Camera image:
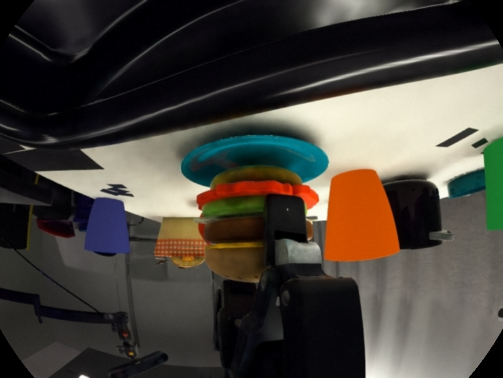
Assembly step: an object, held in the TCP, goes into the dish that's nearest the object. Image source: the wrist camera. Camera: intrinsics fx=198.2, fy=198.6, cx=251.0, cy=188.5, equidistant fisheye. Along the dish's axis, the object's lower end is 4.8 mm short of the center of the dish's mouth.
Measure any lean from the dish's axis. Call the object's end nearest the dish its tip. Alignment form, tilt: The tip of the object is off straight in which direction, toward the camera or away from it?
The tip is off straight by 5° away from the camera.

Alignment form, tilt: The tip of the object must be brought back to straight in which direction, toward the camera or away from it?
The tip must be brought back 5° toward the camera.

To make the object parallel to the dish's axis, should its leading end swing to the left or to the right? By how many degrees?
1° left

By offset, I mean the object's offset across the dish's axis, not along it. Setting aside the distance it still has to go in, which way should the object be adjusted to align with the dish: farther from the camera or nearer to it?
Nearer

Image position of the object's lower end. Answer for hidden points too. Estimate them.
[256, 182]

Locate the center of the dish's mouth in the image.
[255, 173]

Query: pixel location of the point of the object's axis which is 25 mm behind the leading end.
[257, 218]

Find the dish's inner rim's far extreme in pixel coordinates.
[256, 189]

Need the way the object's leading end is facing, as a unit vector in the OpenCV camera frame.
[-0.02, -0.95, 0.32]

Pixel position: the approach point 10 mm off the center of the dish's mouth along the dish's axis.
[256, 187]

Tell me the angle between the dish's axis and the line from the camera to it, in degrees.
71

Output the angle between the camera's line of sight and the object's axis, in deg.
69

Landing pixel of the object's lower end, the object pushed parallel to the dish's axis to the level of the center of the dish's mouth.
[256, 175]
